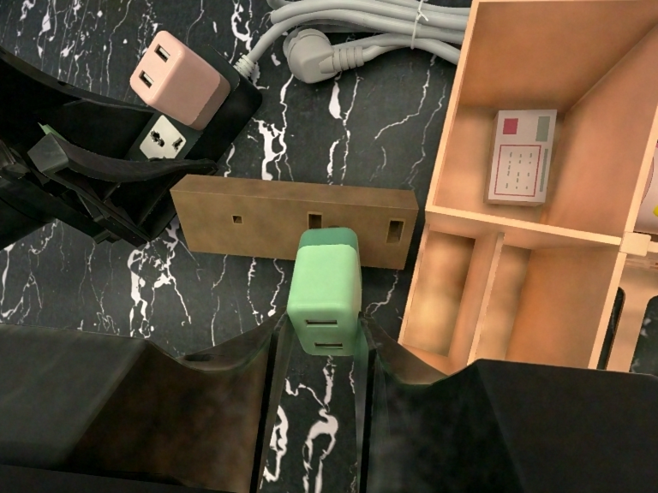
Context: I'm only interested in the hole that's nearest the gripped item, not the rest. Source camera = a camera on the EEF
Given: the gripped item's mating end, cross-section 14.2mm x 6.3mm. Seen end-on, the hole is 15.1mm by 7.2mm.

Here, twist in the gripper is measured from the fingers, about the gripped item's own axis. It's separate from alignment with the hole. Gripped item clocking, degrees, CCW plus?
+9°
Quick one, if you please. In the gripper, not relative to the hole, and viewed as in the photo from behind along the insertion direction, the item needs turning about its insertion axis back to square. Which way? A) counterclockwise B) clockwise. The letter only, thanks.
B
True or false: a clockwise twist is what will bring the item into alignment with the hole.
True
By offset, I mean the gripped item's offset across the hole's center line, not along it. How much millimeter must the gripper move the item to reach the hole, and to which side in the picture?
12 mm to the left
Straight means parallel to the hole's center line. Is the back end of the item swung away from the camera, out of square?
Yes
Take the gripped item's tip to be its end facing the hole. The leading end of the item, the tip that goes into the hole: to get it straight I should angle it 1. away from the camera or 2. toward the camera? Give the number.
1
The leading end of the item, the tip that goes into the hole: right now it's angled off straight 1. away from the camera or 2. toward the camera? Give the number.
2
